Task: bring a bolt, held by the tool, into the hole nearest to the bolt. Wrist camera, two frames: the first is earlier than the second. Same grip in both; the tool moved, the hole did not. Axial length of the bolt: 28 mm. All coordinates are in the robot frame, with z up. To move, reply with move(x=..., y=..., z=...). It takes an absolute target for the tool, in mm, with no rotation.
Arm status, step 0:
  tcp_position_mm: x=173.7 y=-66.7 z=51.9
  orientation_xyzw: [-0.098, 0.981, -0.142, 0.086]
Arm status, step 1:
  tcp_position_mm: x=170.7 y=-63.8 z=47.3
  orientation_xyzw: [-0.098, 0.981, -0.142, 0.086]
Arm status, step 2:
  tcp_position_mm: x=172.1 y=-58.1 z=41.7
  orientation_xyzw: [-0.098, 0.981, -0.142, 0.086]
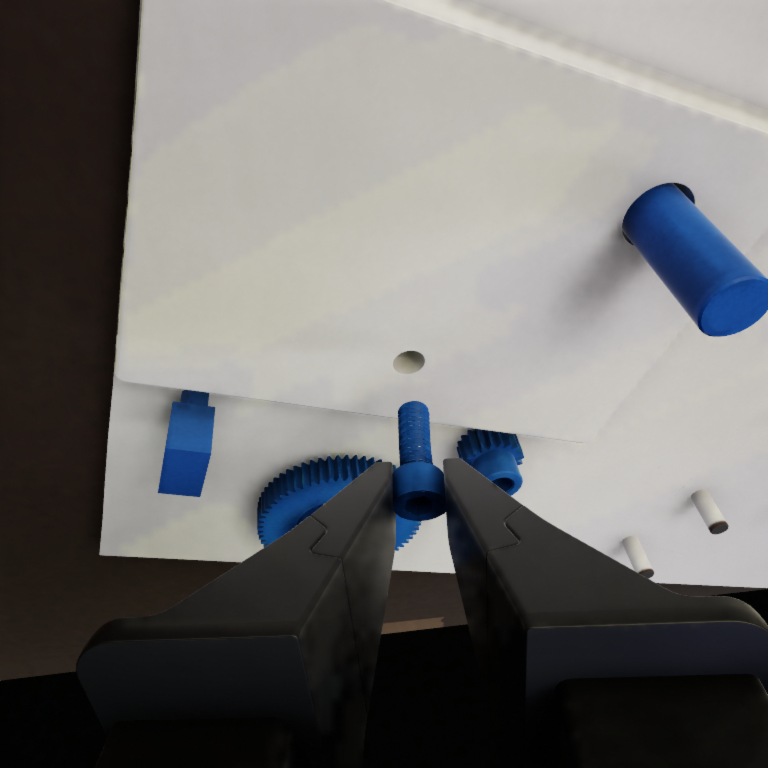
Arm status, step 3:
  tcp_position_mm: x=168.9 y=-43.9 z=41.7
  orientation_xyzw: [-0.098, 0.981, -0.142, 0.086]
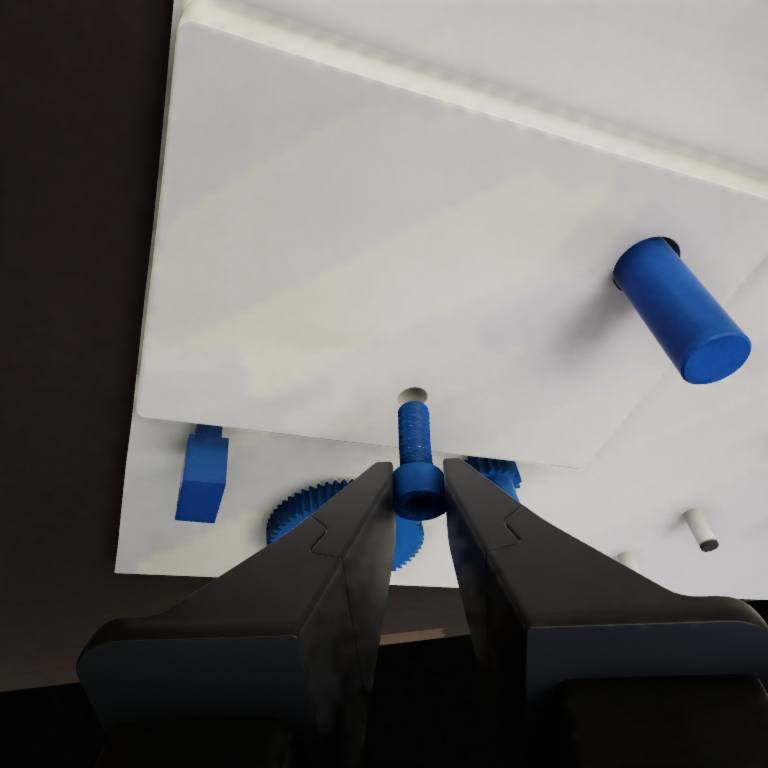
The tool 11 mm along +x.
move(x=179.9, y=-43.9, z=41.7)
